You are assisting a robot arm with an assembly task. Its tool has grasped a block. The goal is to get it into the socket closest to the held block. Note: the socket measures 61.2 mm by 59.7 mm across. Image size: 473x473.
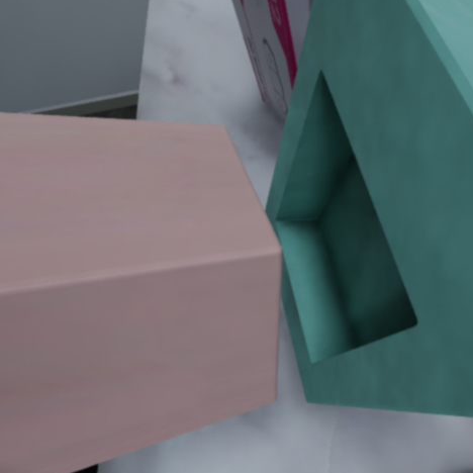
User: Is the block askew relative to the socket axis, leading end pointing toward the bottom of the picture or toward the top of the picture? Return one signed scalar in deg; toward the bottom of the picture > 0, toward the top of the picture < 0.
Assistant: -2

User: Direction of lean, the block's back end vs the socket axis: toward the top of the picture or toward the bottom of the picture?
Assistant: Down

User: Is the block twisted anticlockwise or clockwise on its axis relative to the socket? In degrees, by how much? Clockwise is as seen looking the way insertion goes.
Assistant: 24 deg anticlockwise

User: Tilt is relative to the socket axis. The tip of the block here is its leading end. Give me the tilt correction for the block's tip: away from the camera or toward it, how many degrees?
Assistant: Away from the camera, 2°

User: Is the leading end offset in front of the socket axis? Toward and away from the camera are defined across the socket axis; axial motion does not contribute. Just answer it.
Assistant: No

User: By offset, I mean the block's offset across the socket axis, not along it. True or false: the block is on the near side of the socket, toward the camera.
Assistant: False
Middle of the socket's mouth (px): [315, 249]
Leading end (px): [251, 266]
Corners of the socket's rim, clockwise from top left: [320, 67], [421, 326], [311, 364], [275, 220]
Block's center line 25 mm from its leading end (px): [155, 280]
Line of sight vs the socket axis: 67 deg
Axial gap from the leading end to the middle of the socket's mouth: 17.3 mm
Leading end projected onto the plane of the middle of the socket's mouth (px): [306, 260]
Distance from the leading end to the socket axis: 9.0 mm
